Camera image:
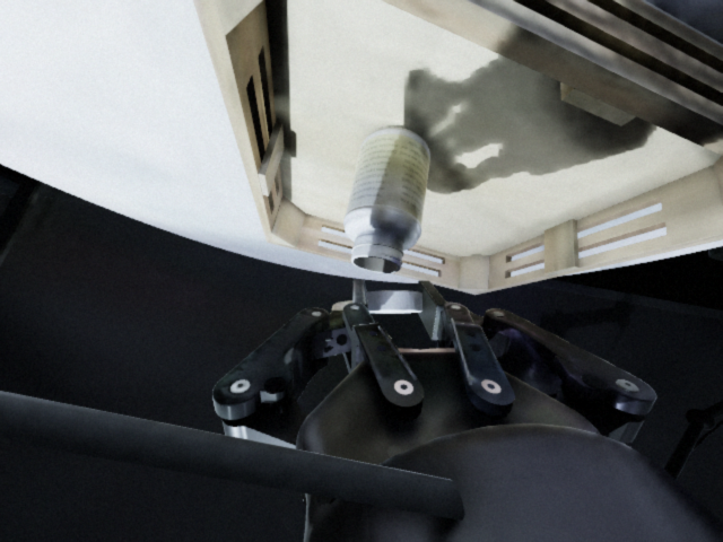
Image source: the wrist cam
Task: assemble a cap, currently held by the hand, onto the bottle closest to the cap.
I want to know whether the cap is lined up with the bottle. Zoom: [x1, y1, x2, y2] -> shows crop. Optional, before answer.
[310, 180, 470, 340]
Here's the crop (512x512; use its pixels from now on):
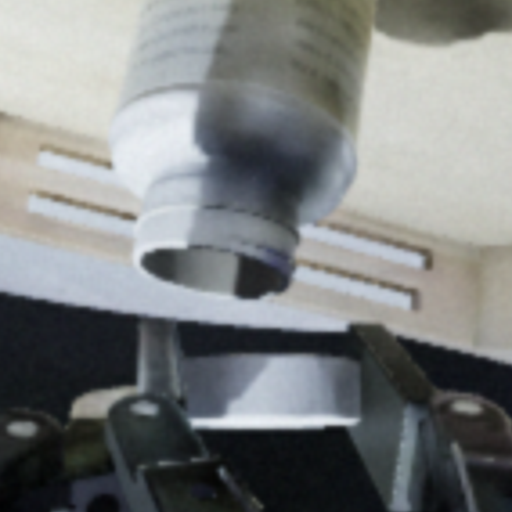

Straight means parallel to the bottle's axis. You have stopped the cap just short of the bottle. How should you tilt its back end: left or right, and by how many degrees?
Left, 10°

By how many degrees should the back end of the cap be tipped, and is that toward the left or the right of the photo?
10°, toward the left.

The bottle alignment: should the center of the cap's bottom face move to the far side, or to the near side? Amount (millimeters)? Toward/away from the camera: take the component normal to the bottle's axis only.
Can't tell exactly from this view: somewhere between 2.0 mm to the near side and 9.0 mm to the far side. I'd look again from closer, or from another side.

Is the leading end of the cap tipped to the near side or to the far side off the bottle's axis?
near side

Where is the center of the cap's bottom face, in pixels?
[260, 366]

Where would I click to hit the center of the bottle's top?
[210, 273]

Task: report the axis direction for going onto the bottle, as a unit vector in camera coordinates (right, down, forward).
[0.18, -0.94, 0.28]

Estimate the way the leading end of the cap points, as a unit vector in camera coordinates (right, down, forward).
[0.00, -0.98, 0.20]

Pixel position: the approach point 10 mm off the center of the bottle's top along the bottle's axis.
[203, 317]

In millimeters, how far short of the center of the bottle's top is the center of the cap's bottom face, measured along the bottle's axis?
19.5 mm

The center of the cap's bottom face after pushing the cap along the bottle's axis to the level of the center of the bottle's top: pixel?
[274, 276]
